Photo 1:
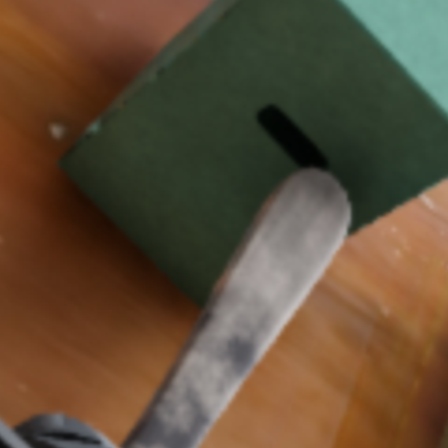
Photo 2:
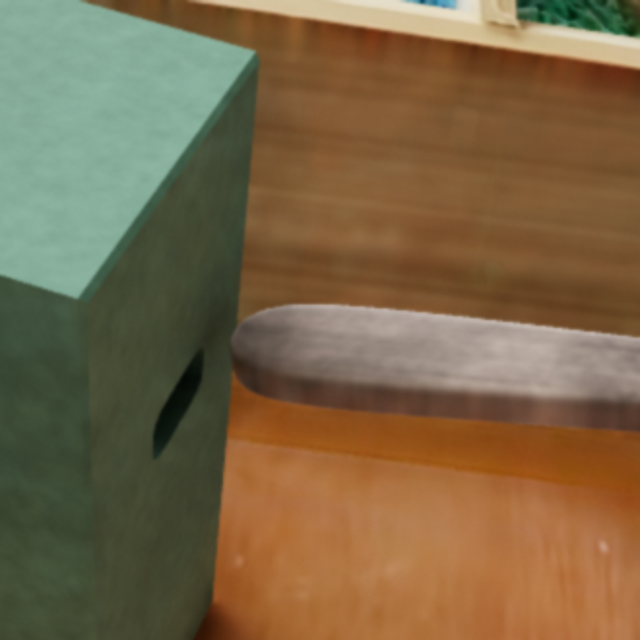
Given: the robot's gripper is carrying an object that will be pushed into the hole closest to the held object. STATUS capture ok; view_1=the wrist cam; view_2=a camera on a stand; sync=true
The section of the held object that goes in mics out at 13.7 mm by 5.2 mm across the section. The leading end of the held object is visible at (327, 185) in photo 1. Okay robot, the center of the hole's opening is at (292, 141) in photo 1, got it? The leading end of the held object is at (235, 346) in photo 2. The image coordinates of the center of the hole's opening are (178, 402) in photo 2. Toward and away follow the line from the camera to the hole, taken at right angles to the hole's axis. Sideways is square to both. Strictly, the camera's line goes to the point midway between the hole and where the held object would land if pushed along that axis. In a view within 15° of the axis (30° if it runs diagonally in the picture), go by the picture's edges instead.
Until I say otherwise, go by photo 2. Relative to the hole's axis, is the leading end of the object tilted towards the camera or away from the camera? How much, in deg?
9 degrees away
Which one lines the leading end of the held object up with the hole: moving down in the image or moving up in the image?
down
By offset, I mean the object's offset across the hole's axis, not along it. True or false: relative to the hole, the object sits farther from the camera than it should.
True
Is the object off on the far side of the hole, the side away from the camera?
Yes
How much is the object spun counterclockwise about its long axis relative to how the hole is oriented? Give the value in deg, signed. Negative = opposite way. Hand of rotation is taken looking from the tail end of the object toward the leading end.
+1
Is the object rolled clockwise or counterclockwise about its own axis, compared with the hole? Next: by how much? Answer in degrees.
1 degree counterclockwise
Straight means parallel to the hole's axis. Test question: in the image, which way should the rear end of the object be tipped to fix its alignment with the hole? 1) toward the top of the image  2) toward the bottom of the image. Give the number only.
2
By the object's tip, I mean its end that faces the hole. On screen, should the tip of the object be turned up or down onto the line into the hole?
up
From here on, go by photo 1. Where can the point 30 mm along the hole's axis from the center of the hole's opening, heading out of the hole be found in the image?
(200, 253)
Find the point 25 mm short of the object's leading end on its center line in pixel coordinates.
(275, 266)
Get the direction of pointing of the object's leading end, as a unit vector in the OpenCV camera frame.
[0.43, -0.59, 0.69]
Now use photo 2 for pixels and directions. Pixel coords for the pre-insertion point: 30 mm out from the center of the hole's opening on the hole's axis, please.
(441, 485)
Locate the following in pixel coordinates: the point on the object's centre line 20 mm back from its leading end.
(409, 363)
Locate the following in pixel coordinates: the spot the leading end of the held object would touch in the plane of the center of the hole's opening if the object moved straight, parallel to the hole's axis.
(208, 338)
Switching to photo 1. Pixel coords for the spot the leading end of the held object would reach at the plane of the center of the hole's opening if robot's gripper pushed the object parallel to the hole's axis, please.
(336, 173)
